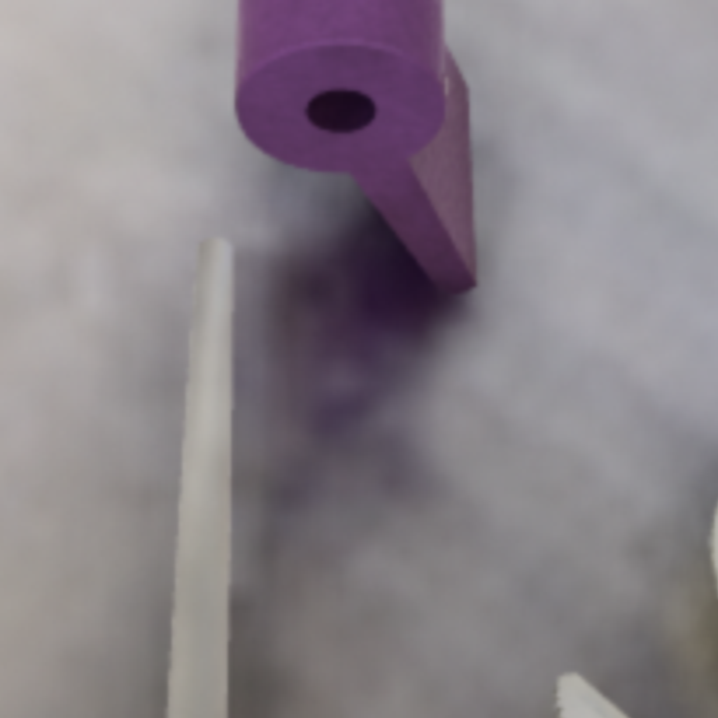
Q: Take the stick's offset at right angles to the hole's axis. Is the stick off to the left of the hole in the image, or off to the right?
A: It's off to the left.

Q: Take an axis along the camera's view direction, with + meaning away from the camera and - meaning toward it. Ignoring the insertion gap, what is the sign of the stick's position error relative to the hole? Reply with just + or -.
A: +

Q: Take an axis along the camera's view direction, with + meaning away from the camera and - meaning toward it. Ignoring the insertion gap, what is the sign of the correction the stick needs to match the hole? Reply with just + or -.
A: -

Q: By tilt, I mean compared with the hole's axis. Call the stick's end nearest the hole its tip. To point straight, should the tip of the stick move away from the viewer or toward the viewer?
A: toward

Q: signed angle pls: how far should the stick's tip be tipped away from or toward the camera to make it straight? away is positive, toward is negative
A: -5°

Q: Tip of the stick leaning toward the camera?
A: No
